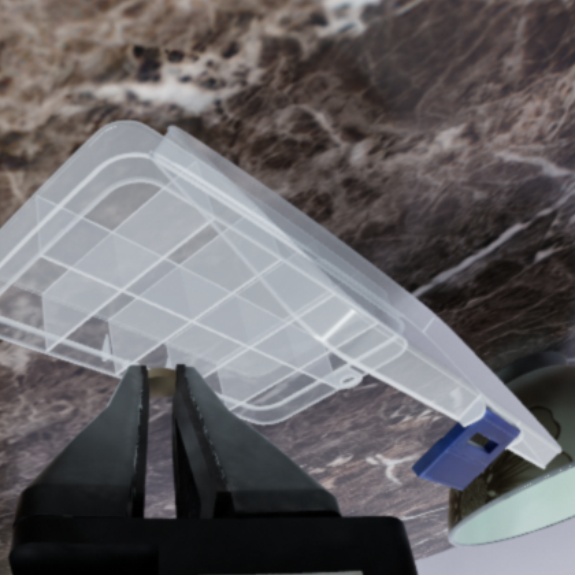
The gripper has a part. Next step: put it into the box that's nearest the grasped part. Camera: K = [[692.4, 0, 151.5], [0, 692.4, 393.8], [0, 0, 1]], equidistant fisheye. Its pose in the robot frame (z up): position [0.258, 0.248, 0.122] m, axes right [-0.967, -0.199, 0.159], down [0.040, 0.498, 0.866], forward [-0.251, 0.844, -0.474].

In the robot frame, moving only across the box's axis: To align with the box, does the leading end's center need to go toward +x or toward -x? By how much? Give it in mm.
8 mm -x

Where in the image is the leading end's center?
(160, 374)

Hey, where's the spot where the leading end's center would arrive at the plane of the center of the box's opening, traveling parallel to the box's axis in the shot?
(157, 359)

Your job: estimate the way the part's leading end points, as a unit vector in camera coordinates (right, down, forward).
[-0.01, -0.88, 0.48]

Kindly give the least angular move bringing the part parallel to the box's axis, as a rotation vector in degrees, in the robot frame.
[2, -8, 0]

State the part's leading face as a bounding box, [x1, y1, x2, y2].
[139, 363, 181, 384]

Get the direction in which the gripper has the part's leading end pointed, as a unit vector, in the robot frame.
[-0.15, -0.03, -0.99]

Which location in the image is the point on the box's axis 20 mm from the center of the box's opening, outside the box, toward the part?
(196, 422)

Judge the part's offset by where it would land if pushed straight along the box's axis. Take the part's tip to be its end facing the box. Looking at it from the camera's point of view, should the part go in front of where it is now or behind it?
behind

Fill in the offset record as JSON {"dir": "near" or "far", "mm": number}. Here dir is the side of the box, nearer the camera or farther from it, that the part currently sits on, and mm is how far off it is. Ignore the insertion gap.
{"dir": "near", "mm": 4}

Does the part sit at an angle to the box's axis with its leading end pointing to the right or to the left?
Right

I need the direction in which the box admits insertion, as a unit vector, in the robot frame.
[0.00, 0.00, -1.00]

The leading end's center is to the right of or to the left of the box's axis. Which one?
Left

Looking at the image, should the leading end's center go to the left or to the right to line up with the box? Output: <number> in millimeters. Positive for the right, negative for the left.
+7

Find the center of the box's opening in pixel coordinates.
(183, 361)
